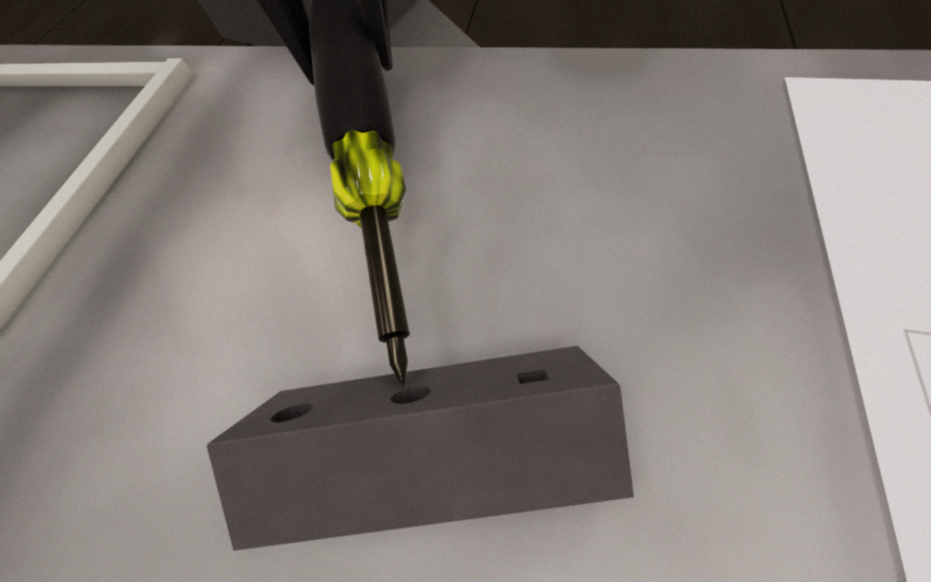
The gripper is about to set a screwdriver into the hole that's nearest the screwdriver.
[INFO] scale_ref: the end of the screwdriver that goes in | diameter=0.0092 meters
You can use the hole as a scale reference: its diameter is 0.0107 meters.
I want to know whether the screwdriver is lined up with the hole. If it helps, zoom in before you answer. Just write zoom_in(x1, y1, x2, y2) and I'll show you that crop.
zoom_in(340, 290, 470, 420)
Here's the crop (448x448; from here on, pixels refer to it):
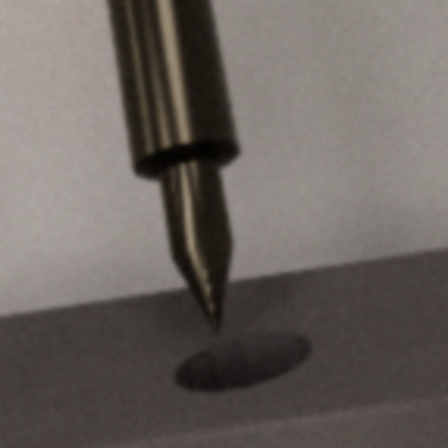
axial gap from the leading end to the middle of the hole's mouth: 0 mm
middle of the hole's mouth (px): (243, 360)

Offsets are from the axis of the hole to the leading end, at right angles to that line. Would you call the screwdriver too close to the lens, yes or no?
No

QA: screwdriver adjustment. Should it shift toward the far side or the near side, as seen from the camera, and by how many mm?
Near side, 5 mm
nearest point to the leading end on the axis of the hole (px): (242, 354)
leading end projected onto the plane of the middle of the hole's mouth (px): (219, 342)
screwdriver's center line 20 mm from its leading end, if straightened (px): (171, 92)
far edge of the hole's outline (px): (238, 337)

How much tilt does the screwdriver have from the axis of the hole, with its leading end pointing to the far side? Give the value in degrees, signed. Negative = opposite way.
-30

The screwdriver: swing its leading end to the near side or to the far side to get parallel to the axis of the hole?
far side

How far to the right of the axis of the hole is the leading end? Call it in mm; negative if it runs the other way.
-2

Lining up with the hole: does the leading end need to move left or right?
right
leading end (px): (217, 337)
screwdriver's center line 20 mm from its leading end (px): (178, 107)
